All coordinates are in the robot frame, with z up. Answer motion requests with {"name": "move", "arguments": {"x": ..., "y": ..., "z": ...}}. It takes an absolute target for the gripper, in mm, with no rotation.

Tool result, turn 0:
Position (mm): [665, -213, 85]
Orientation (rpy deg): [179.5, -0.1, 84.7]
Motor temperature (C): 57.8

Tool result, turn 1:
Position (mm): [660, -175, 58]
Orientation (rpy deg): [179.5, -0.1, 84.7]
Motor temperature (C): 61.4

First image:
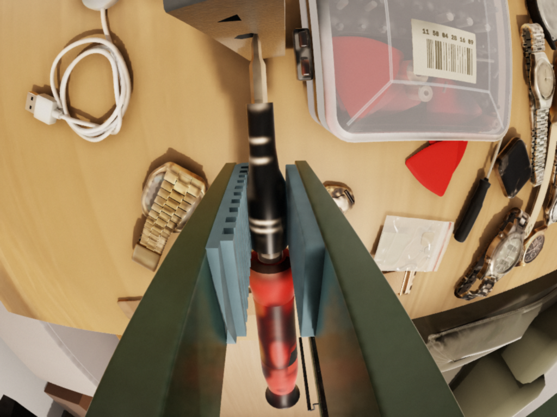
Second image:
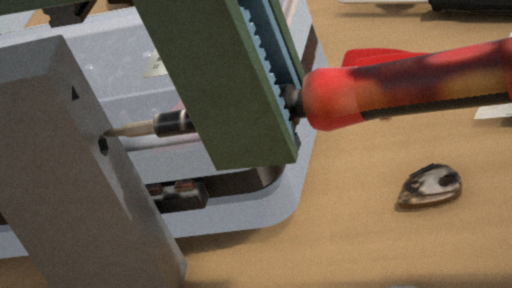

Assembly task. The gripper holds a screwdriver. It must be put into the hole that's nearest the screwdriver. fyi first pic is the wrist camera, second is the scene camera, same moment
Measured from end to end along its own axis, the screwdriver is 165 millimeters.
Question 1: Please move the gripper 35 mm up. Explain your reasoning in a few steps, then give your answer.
Now at [660, -175, 58]
Move by [0, 0, 35]
x: 660 + 0 = 660
y: -175 + 0 = -175
z: 58 + 35 = 93
Final answer: {"name": "move", "arguments": {"x": 660, "y": -175, "z": 93}}
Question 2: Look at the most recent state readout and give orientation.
[179.5, -0.1, 84.7]
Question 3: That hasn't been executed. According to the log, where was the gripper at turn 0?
[665, -213, 85]
